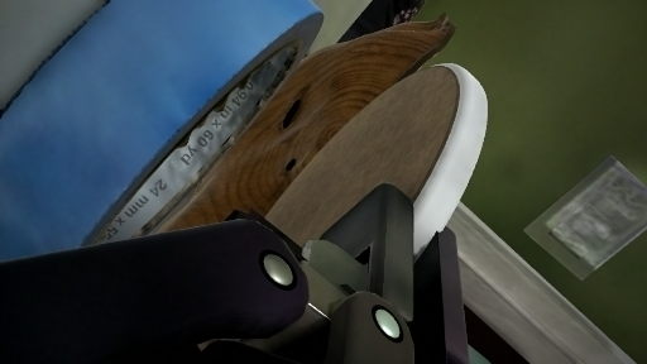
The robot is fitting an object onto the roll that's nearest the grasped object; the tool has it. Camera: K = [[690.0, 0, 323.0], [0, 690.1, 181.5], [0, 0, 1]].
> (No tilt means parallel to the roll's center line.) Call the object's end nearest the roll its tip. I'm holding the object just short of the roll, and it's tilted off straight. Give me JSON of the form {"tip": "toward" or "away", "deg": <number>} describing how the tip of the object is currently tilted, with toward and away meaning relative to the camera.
{"tip": "toward", "deg": 11}
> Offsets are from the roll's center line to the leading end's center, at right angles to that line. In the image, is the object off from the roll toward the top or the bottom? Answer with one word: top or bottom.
top
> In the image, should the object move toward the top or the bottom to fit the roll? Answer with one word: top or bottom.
bottom
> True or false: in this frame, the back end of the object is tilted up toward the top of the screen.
True
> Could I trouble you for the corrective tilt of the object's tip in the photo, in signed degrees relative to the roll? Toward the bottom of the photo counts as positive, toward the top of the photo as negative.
-4°
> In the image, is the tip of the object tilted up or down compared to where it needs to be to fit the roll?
down
